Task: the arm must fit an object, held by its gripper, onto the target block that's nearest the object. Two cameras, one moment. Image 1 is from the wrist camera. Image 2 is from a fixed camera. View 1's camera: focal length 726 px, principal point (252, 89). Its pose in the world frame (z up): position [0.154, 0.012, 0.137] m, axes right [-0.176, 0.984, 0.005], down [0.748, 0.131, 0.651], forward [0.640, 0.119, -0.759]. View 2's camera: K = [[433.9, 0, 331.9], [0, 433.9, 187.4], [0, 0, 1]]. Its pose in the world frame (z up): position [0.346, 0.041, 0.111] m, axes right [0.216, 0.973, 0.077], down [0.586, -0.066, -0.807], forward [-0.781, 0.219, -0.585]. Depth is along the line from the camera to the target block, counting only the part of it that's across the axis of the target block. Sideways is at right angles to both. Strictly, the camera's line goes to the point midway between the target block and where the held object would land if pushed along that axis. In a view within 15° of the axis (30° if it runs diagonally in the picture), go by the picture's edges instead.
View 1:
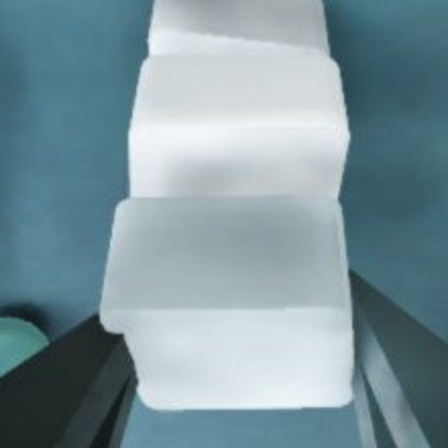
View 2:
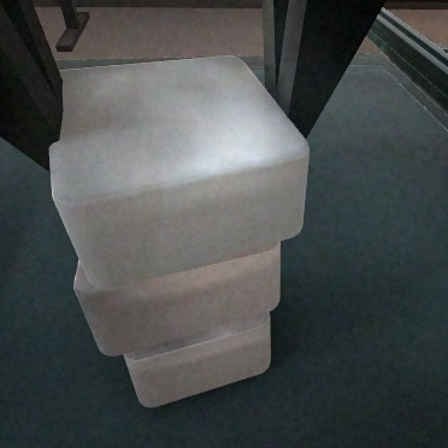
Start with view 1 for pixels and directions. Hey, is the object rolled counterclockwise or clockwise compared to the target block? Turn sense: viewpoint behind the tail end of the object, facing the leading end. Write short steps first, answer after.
Across its leading end, its midline runs from (136, 257) to (345, 249)
Matched to the target block, that would run from (134, 251) to (344, 255)
So it's rolled about 6° counterclockwise
So: counterclockwise
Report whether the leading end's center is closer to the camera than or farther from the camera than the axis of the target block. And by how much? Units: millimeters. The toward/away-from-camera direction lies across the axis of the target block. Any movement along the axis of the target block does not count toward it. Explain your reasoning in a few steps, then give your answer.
View 1: leading end at (239, 253), target block at (232, 202)
View 2: leading end at (184, 194), target block at (179, 209)
Let g be the gap along the axis, d the offset away from view 1's camera, and s the offset to the right in view 1
s ≈ 1.7 mm
In view 1 it looks 9.5 mm out along the axis: 0.76 g + 0.65 d - 0.01 s = 9.5
In view 2 it looks 2.9 mm out along the axis: 0.79 g - 0.61 d = 2.9
Solving: g = 7.9 mm, d = 5.4 mm
So: 5.4 mm farther
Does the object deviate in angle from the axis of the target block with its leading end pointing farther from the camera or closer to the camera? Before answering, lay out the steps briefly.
Leading end at (239, 253)
20 mm back along its center line: (237, 356)
If it were straight, that would be at (238, 350)
The difference has a component of 6.2 px farther from the camera
At about 3.07 px/mm, that's 6.2 / 3.07 = 2.0 mm
Its tail end leans asin(2.0 / 20) = 6° that way, so its leading end points closer to the camera
So: closer
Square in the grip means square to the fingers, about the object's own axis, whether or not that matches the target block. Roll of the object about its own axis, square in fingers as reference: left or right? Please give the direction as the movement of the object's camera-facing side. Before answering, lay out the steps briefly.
Across its leading end, its midline runs from (136, 257) to (345, 249)
Square in the fingers, that would run from (134, 251) to (344, 255)
So it's rolled about 6° left
So: left
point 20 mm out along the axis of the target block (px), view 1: (230, 292)
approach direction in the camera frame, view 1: [-0.01, -0.65, 0.76]
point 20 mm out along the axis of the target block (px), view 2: (166, 134)
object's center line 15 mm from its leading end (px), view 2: (175, 137)
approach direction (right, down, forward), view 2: [-0.08, 0.81, 0.58]
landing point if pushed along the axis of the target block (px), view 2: (189, 222)
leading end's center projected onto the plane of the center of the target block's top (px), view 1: (240, 220)
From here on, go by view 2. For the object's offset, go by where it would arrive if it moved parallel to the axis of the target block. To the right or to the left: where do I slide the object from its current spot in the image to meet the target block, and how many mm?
To the left, 1.7 mm
